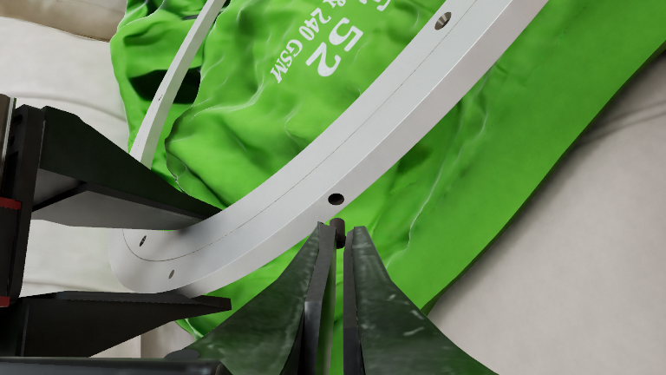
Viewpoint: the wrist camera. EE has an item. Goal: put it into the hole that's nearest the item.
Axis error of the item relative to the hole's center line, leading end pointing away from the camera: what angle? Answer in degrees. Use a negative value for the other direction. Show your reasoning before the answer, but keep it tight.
Leading end at (336, 223)
10 mm back along its center line: (337, 253)
If it were straight, that would be at (338, 251)
The difference has a component of 1.3 px away from the camera
At about 2.72 px/mm, that's 1.3 / 2.72 = 0.5 mm
Its rear end leans asin(0.5 / 10) = 3° that way, so its leading end points towards the camera
Final answer: -3

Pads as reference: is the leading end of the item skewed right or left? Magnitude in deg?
3 degrees left

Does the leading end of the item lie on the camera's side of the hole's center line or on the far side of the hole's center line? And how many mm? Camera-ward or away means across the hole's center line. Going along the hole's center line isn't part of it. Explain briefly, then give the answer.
Leading end at (336, 223), hole at (336, 199)
Gap along the axis ≈ 8.5 mm
Pushed straight in, it lands at (336, 200)
Its miss has a component of 1.6 px away from the camera
Scale that way ≈ 2.71 px/mm
Offset = 1.6 / 2.71 = 0.6 mm
Final answer: 0.6 mm to the far side

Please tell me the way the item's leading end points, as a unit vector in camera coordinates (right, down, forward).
[-0.01, -0.70, 0.71]

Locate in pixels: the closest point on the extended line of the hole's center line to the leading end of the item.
(337, 221)

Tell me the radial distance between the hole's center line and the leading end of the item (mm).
0.6
